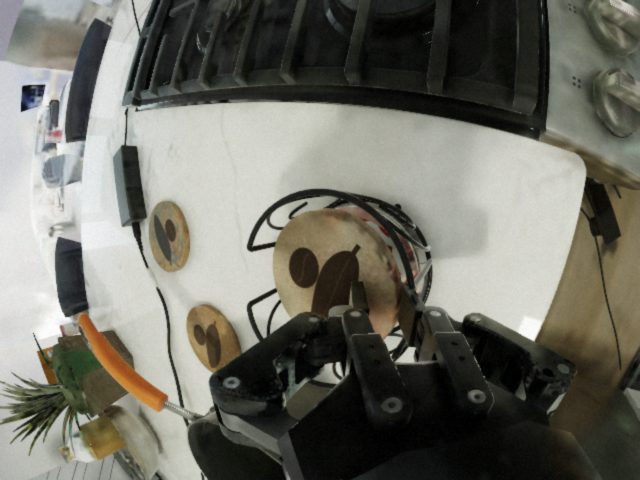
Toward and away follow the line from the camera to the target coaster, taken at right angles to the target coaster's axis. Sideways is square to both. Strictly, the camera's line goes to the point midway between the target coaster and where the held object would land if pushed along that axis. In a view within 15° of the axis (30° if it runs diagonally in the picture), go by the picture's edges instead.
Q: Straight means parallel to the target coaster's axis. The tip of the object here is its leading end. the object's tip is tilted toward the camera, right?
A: yes
